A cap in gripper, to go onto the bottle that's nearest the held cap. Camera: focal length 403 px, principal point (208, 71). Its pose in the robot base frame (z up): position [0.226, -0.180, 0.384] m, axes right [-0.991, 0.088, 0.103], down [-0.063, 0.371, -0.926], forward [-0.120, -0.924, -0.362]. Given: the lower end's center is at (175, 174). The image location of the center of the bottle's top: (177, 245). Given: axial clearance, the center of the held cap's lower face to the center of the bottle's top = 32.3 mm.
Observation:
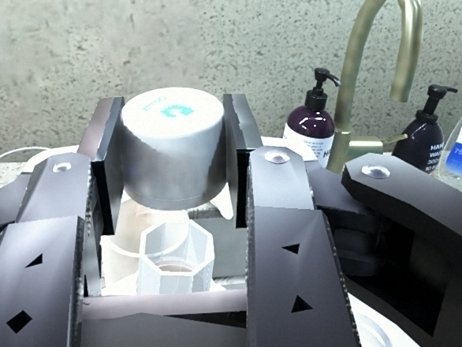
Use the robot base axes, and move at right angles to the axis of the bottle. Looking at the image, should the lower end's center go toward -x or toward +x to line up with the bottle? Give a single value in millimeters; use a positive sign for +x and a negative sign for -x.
-2.9

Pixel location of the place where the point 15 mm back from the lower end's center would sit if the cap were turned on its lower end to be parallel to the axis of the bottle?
(179, 132)

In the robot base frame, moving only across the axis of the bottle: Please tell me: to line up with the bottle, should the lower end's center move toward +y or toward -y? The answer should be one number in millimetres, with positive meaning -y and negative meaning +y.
4.0

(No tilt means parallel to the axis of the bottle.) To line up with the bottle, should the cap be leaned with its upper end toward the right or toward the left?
Its upper end should be leaned toward the right.

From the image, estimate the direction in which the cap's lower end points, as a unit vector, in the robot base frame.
[-0.11, -0.02, -0.99]

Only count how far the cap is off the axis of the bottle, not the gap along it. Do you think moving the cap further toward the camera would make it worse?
Yes

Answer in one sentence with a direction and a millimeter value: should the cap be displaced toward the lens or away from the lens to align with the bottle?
It should be displaced 4.2 mm away from the lens.

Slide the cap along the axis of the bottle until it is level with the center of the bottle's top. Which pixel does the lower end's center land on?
(168, 254)

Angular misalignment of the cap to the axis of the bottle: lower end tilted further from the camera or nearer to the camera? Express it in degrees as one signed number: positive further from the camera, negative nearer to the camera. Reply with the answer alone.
2

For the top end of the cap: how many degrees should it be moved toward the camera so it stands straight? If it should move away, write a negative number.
-2°

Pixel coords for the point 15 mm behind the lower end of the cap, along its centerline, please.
(173, 133)
